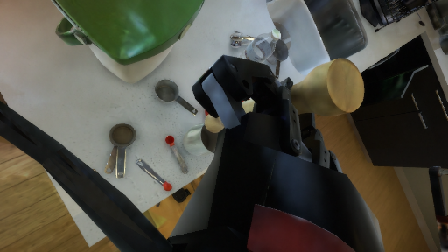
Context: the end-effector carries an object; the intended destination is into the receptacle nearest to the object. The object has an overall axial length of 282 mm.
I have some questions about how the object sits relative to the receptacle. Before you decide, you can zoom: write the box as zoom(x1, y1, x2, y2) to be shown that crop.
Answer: zoom(160, 70, 260, 170)
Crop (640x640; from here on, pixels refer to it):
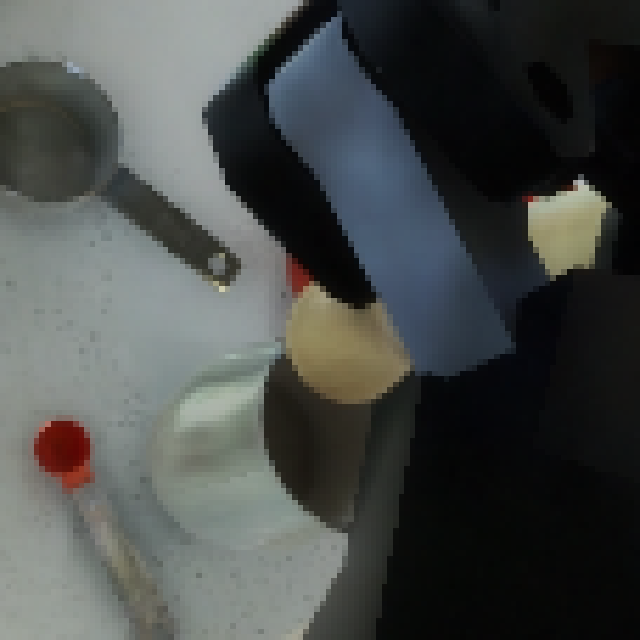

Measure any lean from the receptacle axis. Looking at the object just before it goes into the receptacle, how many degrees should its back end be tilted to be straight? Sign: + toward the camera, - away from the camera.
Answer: -5°

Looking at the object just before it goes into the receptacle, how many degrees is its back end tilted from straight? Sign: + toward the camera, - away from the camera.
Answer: +5°

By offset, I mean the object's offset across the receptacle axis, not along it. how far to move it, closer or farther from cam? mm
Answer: farther, 3 mm

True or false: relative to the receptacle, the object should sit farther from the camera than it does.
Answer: True

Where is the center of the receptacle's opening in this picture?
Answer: (375, 418)

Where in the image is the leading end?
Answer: (347, 337)

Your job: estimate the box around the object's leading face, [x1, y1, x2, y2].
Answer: [286, 274, 407, 401]

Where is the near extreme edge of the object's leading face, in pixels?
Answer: (289, 357)

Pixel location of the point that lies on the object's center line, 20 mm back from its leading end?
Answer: (368, 331)

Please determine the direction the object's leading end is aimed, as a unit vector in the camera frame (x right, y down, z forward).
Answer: [-0.37, 0.08, 0.93]

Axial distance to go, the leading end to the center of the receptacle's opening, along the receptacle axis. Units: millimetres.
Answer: Unclear at this size: about 0 to 29 mm. A closer look would settle it.

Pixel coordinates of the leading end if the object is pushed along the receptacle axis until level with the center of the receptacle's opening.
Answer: (339, 341)

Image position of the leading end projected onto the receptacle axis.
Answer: (384, 416)
